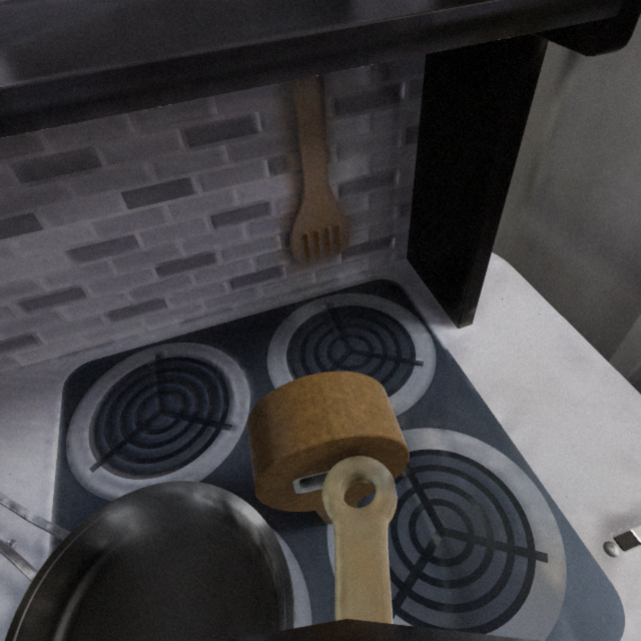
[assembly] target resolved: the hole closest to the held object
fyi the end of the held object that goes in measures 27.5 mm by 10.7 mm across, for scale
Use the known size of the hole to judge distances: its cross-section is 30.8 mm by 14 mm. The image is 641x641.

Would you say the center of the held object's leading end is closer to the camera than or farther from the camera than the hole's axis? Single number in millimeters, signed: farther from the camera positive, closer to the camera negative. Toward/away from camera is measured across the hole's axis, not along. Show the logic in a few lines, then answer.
Leading end at [358, 460], hole at [334, 477]
Gap along the axis ≈ 4.4 mm
Pushed straight in, it lands at [355, 450]
Its miss has a component of 20.8 px closer to the camera
Scale that way ≈ 1.03 px/mm
Offset = 20.8 / 1.03 = 20.2 mm
So: -20.2

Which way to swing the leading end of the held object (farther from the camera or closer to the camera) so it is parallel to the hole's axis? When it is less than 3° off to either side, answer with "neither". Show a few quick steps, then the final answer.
If it were straight, the held object would be seen about 66° from end-on
It's seen about 64° from end-on
Its back end leans 66 - 64 = 2° closer to the camera, so its leading end points farther from the camera
So: neither

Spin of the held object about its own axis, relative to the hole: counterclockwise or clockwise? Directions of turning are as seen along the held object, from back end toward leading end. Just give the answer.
Counterclockwise

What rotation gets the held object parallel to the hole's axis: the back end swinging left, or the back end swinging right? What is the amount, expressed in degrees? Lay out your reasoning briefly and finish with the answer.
Leading end at [358, 460]
50 mm back along its center line: [363, 607]
If it were straight, that would be at [401, 603]
The difference has a component of 38.2 px left
At about 3.14 px/mm, that's 38.2 / 3.14 = 12.2 mm
Its back end leans asin(12.2 / 50) = 14° that way, so its leading end points right
So: Right, 14°
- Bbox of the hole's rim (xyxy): [299, 463, 368, 491]
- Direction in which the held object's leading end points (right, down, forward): [0.03, -0.72, 0.69]
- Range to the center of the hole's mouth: 20.5 cm
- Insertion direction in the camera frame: [-0.22, -0.71, 0.67]
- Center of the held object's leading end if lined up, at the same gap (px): [336, 487]
